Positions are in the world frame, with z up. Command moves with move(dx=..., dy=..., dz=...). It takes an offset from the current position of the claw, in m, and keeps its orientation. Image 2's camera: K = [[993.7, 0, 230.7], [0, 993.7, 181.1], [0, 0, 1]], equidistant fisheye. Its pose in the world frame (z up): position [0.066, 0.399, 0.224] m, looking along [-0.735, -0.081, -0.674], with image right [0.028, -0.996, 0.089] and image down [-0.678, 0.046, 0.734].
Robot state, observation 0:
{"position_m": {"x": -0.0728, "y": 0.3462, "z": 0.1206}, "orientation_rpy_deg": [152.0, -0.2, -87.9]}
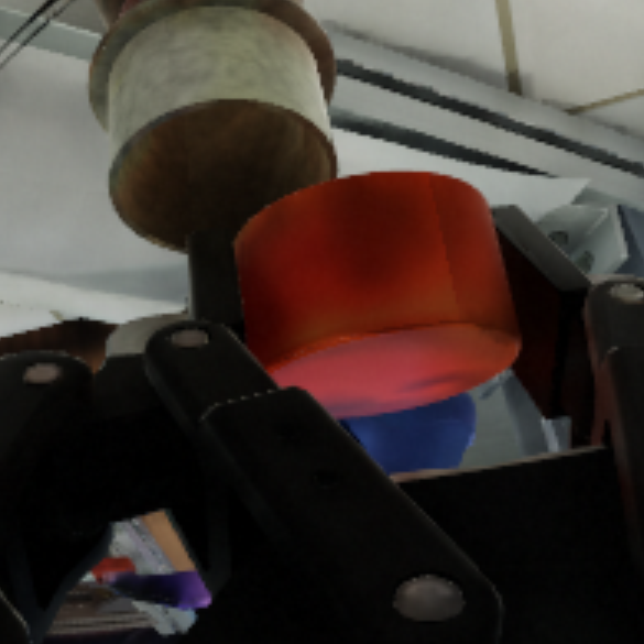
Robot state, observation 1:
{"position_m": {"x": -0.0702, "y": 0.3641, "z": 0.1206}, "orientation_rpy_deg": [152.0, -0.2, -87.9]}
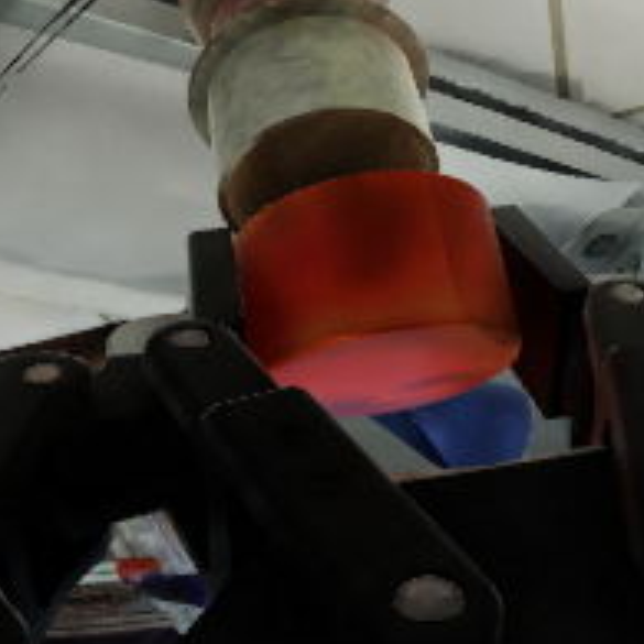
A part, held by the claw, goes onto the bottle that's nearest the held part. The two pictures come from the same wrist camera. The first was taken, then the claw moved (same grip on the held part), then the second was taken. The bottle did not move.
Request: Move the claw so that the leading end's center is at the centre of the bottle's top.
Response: move(dx=0.0021, dy=0.0042, dz=-0.0087)
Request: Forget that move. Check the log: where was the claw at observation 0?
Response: {"x": -0.0728, "y": 0.3462, "z": 0.1206}
